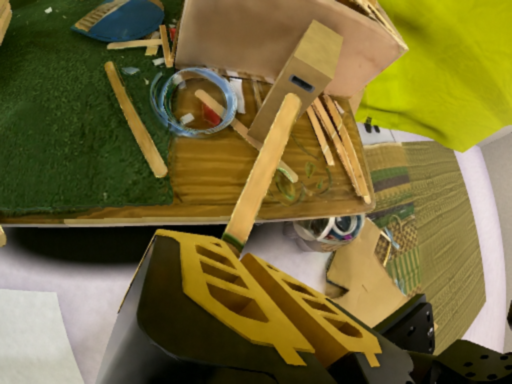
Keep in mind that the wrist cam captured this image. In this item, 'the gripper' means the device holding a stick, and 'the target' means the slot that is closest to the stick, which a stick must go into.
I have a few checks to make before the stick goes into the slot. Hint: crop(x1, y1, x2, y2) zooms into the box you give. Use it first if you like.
crop(240, 30, 350, 140)
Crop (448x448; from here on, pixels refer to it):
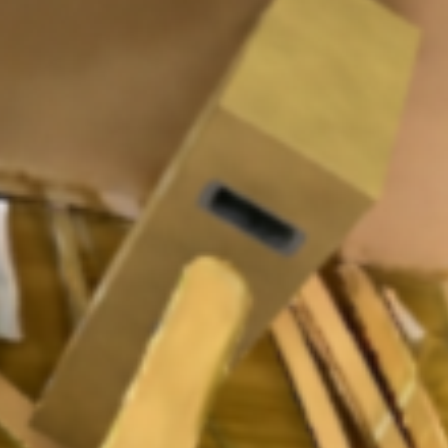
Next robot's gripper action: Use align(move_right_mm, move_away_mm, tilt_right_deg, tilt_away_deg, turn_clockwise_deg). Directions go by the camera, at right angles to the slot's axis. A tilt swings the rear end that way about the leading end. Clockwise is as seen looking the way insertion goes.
align(0.4, 4.4, 1, -6, -9)
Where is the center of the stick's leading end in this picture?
[228, 266]
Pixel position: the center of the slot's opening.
[251, 219]
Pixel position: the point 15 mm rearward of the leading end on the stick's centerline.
[191, 352]
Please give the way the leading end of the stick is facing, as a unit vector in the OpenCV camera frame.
[0.37, -0.88, 0.31]
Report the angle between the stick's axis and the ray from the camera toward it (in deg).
48 degrees
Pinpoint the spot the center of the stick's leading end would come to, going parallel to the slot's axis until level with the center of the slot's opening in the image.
[257, 195]
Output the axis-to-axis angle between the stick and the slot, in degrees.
6 degrees
